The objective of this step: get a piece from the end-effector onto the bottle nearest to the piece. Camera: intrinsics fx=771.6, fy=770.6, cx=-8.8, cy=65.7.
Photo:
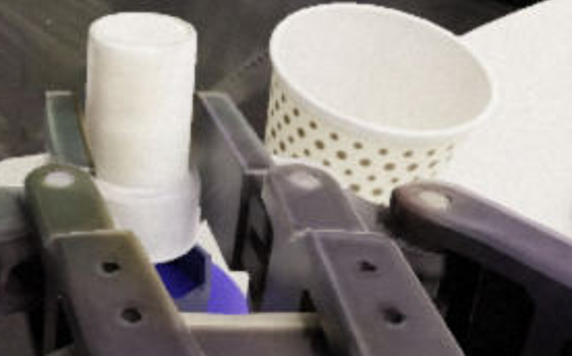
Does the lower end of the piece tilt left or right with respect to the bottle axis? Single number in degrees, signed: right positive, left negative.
3

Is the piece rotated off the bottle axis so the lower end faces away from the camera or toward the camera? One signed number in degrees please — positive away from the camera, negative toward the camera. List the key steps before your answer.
If it were straight, the piece would be seen about 42° from end-on
It's seen about 56° from end-on
Its back end leans 56 - 42 = 14° away from the camera, so its lower end points toward the camera
=> -14

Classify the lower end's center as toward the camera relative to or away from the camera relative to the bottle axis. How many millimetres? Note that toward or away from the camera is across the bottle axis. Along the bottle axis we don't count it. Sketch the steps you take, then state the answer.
Lower end at (132,225), bottle at (164,263)
Gap along the axis ≈ 15.9 mm
Pushed straight on, it lands at (126,271)
Its miss has a component of 15.2 px toward the camera
Scale that way ≈ 3.31 px/mm
Offset = 15.2 / 3.31 = 4.6 mm
=> toward, 4.6 mm

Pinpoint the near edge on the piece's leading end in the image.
(124,264)

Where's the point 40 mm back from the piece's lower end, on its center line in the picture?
(141,60)

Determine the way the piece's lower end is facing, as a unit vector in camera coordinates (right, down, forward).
[0.02, 0.92, 0.38]

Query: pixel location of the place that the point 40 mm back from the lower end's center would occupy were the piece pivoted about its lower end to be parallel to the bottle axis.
(148,84)
